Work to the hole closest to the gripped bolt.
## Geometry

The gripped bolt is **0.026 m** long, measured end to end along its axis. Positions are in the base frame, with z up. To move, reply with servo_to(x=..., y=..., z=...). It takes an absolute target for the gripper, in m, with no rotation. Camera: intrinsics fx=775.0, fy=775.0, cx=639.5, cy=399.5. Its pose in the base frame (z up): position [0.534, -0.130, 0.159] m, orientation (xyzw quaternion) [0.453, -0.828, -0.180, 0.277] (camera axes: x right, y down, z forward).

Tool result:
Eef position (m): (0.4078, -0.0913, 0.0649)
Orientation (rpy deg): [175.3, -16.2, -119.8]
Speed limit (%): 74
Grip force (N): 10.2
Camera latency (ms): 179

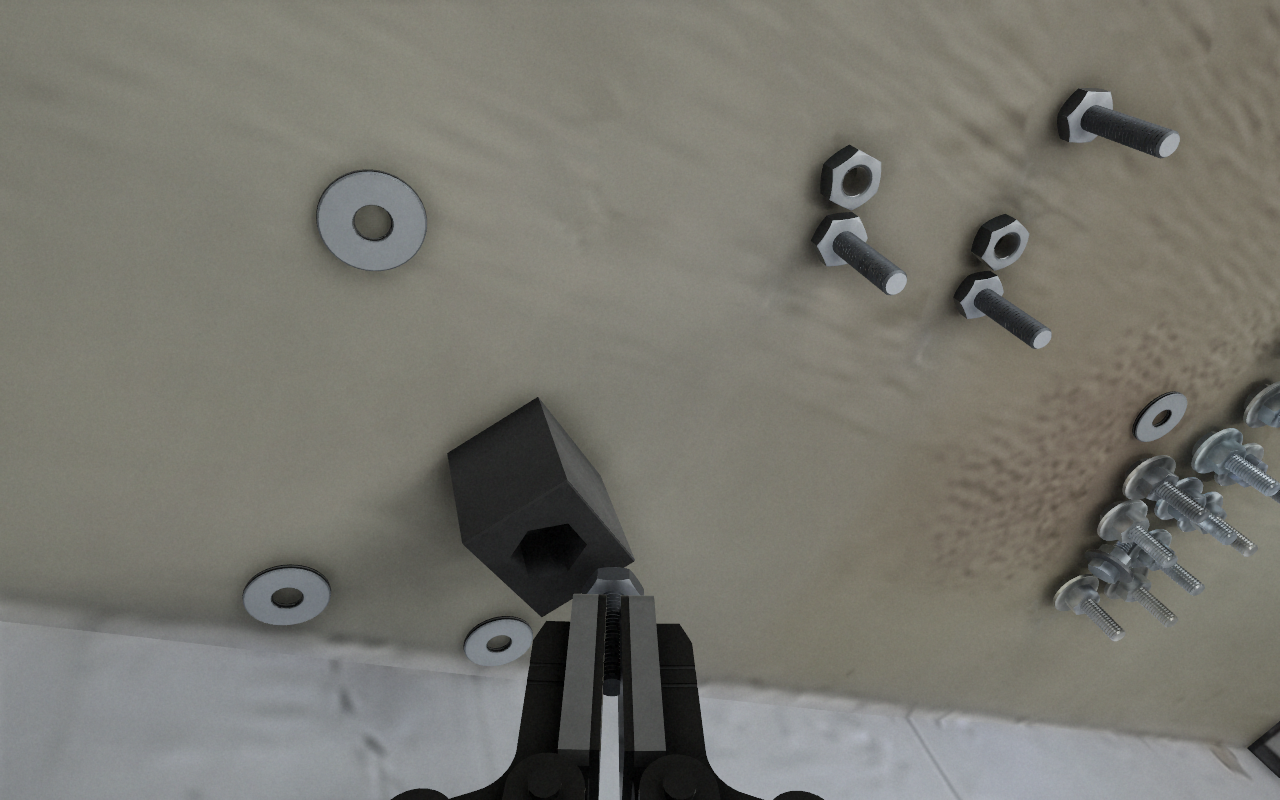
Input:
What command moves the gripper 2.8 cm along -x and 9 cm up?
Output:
servo_to(x=0.3798, y=-0.0913, z=0.1549)
